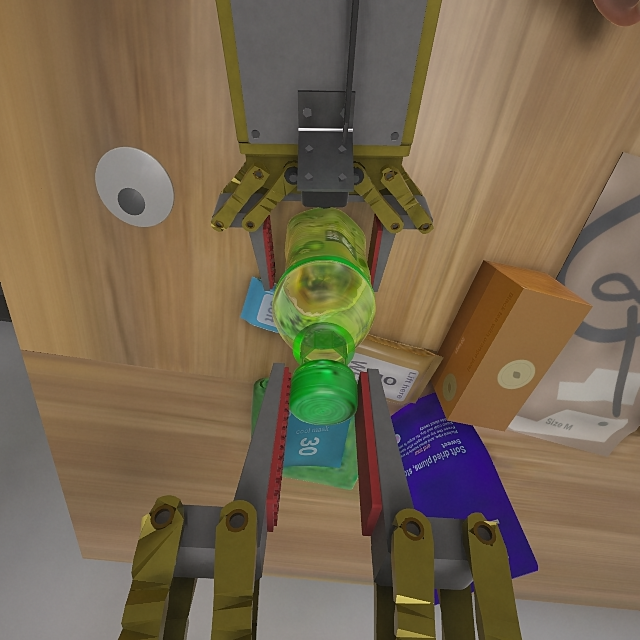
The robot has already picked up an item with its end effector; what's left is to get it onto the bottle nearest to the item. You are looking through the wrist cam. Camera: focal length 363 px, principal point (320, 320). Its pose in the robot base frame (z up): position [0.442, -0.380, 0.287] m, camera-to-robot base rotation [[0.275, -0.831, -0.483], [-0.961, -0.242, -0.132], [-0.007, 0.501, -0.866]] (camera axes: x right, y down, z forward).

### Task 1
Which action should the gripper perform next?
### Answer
Swing the item's rear end 17° toward the viewer, pivoting on its leading end. Shift the item 2.3 mm away from the viewer. Then slide it straight on.
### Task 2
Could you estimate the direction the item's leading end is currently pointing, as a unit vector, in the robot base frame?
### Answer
[0.28, 0.06, -0.96]
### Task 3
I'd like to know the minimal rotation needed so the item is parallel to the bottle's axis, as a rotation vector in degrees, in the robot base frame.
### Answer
[-4, 16, 0]
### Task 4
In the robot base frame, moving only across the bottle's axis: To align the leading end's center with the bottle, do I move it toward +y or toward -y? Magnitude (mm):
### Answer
-y, 0.7 mm
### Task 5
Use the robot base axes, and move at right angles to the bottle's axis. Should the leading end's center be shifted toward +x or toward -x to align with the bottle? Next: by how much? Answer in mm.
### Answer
-x, 2.1 mm
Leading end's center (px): (323, 377)
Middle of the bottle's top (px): (323, 365)
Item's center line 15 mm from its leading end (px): (323, 406)
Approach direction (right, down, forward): [0.01, -0.50, 0.87]
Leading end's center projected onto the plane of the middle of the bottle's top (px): (323, 362)
